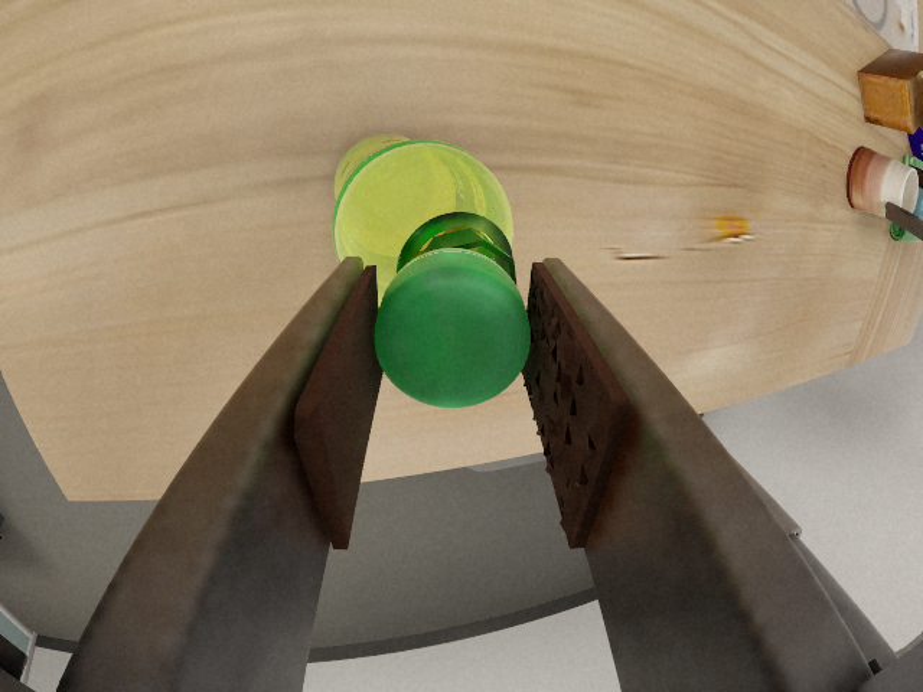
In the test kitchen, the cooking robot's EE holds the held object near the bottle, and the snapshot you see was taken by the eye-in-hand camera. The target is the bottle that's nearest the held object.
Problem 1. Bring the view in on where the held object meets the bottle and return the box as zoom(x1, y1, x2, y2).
zoom(290, 150, 590, 450)
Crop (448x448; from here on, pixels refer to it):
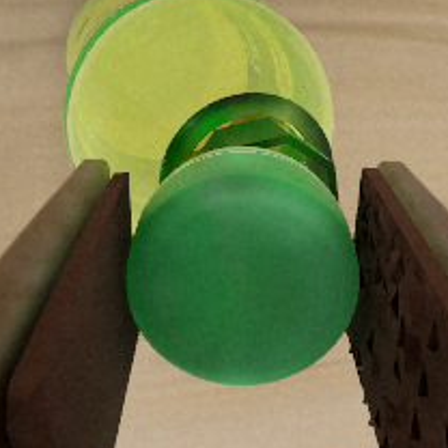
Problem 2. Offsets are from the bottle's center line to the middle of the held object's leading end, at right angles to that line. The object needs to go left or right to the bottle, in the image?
Right
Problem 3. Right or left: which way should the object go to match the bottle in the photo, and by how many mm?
Right, 7.7 mm
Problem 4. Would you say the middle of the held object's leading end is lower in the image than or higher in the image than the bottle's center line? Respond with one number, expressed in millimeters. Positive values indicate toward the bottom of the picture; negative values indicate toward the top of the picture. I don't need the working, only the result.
0.4
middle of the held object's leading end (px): (242, 245)
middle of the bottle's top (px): (271, 208)
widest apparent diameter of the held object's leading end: 203 px
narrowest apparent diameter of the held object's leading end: 186 px
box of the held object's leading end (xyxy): [140, 146, 343, 332]
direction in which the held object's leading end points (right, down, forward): [-0.02, -0.46, 0.89]
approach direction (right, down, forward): [-0.27, -0.47, 0.84]
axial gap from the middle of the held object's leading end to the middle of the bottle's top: 11.2 mm
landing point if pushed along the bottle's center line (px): (224, 216)
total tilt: 14.3 deg
